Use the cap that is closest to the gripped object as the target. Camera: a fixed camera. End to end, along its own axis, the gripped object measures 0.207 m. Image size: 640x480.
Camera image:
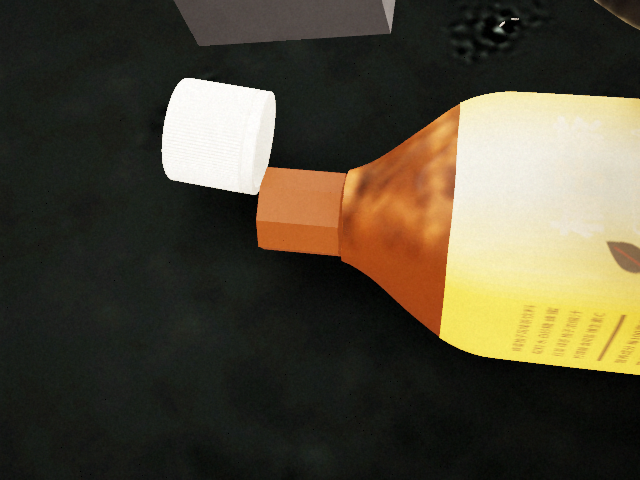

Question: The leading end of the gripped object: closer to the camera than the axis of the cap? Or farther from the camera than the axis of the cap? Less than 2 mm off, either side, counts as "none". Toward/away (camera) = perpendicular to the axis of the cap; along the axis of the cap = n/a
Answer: Closer

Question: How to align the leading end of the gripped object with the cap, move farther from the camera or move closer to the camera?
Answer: Farther

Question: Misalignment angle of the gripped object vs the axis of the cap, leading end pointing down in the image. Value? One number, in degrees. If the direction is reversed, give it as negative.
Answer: +5

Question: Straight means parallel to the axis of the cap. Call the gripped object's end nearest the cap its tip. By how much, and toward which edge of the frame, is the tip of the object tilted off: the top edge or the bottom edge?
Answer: 5° toward the bottom edge

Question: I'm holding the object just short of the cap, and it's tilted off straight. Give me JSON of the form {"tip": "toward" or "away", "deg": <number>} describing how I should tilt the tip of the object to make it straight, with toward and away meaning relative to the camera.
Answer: {"tip": "toward", "deg": 3}

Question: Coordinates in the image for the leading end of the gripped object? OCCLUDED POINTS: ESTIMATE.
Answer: (265, 208)

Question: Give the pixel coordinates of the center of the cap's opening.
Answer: (264, 143)

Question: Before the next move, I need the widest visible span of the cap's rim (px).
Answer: 89 px

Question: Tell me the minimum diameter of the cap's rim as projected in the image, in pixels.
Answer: 14 px

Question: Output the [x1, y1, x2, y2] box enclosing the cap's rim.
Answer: [253, 99, 273, 187]

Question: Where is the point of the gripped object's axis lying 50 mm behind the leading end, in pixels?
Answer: (448, 224)

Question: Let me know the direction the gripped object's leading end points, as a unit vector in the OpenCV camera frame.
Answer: [-0.99, -0.09, 0.14]

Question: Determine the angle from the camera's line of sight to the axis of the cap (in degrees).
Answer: 81°

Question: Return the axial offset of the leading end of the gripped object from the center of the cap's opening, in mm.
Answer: 4.2 mm

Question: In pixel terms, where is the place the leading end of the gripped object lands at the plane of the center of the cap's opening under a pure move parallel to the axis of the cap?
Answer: (250, 206)
